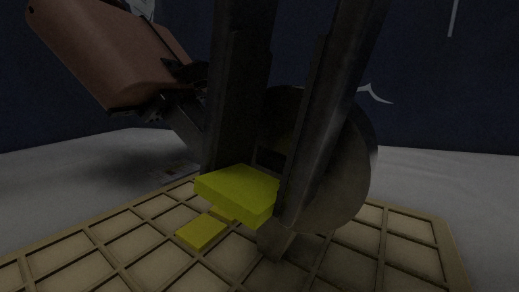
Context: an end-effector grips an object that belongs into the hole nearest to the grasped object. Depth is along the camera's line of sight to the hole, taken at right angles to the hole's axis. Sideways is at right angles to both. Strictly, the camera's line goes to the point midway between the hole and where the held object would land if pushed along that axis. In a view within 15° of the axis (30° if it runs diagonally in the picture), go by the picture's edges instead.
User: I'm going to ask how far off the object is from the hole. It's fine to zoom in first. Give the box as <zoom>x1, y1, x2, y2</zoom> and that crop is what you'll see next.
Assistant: <zoom>190, 80, 360, 250</zoom>
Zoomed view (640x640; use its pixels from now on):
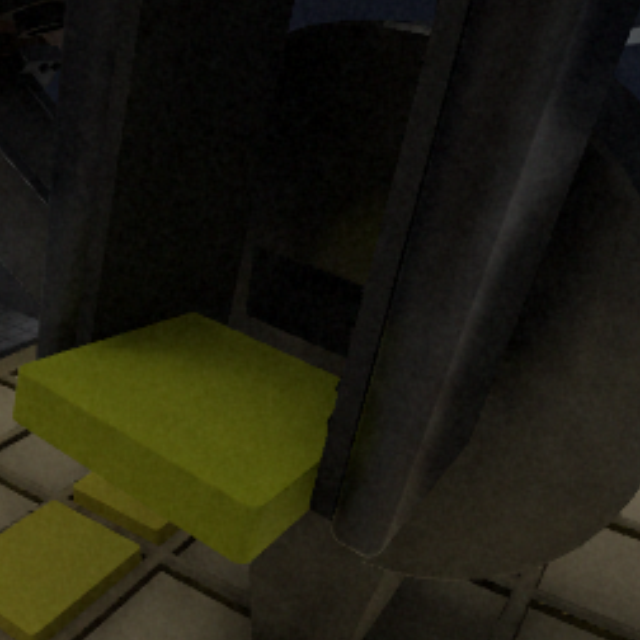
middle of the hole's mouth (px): (348, 320)
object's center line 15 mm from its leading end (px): (196, 417)
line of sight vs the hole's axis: 35.3°
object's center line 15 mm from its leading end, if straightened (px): (189, 437)
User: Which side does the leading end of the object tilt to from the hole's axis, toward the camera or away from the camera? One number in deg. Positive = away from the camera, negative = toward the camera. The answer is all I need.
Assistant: 7.8
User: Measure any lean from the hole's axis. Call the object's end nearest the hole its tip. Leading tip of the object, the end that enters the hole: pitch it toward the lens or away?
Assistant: Toward the lens
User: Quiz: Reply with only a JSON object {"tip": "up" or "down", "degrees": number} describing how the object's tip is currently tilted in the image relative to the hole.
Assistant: {"tip": "down", "degrees": 4.2}
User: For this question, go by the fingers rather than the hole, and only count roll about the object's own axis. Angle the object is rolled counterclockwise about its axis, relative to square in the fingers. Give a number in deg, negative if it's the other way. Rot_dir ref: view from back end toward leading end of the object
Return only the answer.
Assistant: -0.1
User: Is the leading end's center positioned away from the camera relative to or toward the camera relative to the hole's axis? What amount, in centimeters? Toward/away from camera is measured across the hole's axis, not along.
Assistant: 0.00 cm
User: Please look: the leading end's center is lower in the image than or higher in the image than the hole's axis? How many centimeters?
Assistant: 0.05 cm lower
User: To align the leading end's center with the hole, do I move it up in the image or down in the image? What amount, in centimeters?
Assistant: 0.05 cm up
